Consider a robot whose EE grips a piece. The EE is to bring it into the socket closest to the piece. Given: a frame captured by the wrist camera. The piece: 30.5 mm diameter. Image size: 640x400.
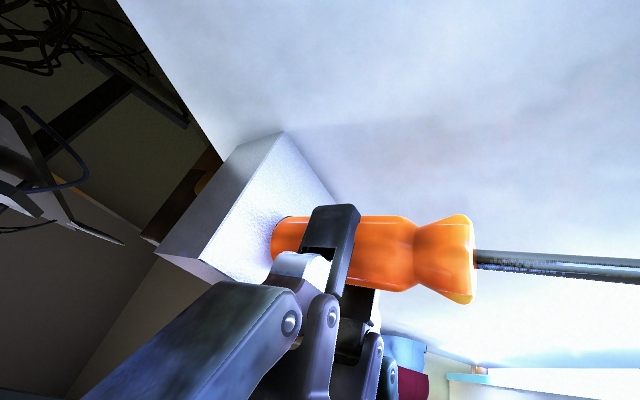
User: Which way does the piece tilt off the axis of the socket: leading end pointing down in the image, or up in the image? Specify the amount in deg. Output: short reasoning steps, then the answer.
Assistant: Leading end at (286,244)
50 mm back along its center line: (371,250)
If it were straight, that would be at (372,249)
The difference has a component of 1.6 px down in the image
At about 2.37 px/mm, that's 1.6 / 2.37 = 0.7 mm
Its rear end leans asin(0.7 / 50) = 1° that way, so its leading end points up in the image
=> 1° up
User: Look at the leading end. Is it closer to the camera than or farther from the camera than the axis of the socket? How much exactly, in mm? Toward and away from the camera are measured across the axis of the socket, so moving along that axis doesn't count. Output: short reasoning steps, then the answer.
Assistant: Leading end at (286,244), socket at (290,243)
Gap along the axis ≈ 3.0 mm
Pushed straight in, it lands at (283,243)
Its miss has a component of 7.7 px closer to the camera
Scale that way ≈ 1.21 px/mm
Offset = 7.7 / 1.21 = 6.4 mm
=> 6.4 mm closer
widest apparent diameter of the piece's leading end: 51 px
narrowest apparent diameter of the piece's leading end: 35 px
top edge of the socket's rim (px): (292,215)
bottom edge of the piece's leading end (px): (284,270)
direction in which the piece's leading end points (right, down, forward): [-0.81, 0.05, 0.58]
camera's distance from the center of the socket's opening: 14.3 cm
